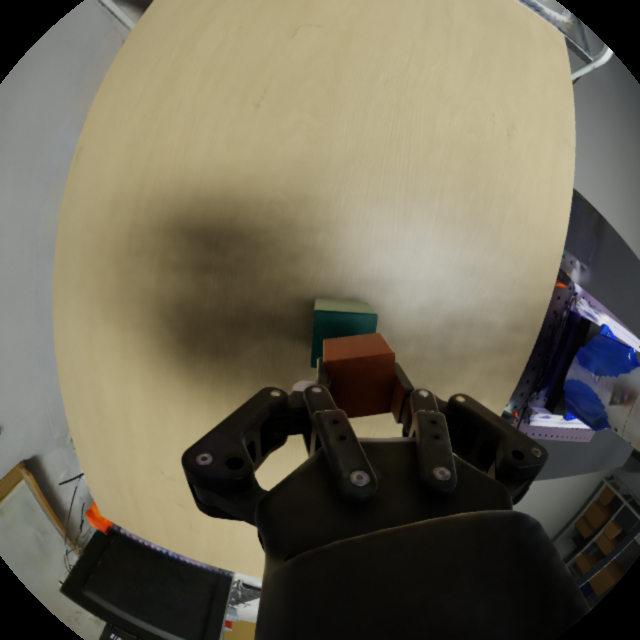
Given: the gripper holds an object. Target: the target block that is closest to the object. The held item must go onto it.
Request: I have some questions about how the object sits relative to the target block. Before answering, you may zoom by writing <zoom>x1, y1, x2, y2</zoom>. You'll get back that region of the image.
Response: <zoom>250, 280, 410, 440</zoom>
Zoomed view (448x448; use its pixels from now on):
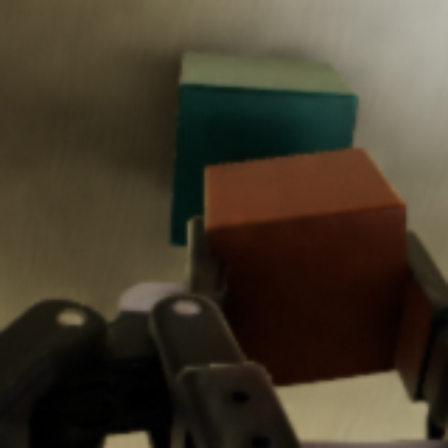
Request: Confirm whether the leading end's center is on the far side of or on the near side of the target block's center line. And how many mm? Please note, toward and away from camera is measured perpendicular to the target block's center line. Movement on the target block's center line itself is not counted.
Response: Far side, 4.6 mm
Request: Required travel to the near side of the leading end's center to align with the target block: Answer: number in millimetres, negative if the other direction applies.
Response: 4.6
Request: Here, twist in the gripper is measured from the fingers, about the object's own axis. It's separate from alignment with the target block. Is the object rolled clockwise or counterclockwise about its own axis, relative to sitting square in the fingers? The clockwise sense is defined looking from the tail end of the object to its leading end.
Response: Counterclockwise
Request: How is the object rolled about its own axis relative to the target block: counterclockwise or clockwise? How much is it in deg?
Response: Counterclockwise, 10 deg
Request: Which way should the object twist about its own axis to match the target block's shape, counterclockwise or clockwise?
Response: Clockwise
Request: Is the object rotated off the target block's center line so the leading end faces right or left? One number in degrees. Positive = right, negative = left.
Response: 0
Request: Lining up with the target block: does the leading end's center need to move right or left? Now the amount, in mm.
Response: Left, 3.7 mm
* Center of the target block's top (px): [262, 173]
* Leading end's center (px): [291, 230]
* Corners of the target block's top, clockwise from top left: [178, 82], [359, 95], [338, 256], [168, 247]
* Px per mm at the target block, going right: 3.5
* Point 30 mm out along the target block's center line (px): [271, 213]
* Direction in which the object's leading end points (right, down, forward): [0.00, -0.24, 0.97]
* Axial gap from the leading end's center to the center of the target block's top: 32.9 mm
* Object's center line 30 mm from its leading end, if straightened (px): [306, 286]
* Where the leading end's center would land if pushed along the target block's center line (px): [278, 185]
